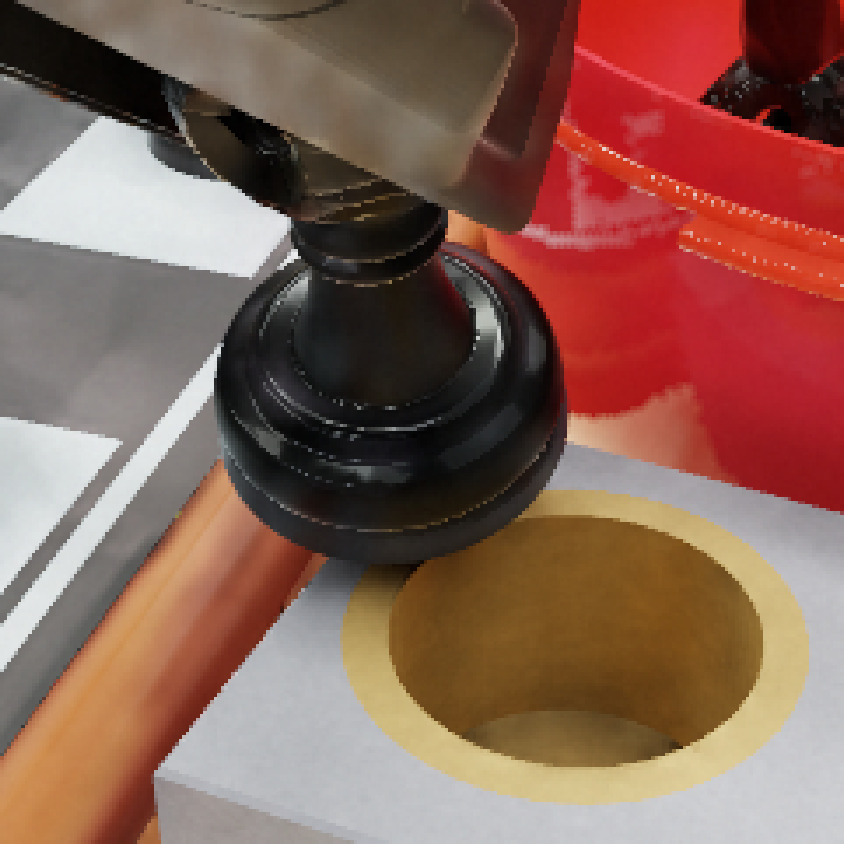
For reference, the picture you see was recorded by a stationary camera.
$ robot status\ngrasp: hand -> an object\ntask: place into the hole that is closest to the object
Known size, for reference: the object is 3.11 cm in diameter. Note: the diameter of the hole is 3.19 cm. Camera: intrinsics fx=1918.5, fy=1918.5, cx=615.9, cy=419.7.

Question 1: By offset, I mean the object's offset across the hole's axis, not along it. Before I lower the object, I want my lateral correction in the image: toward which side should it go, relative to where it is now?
The right.
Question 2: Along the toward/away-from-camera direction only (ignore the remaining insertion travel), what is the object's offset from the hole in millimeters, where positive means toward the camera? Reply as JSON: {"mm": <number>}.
{"mm": -18}
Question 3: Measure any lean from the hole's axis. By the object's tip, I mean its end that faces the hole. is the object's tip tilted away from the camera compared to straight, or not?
yes
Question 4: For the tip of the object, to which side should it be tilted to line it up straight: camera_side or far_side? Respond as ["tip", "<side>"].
["tip", "camera_side"]
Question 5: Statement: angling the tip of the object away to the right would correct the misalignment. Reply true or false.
false
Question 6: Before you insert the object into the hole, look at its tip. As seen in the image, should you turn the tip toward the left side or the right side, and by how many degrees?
The left side, 3.2 degrees
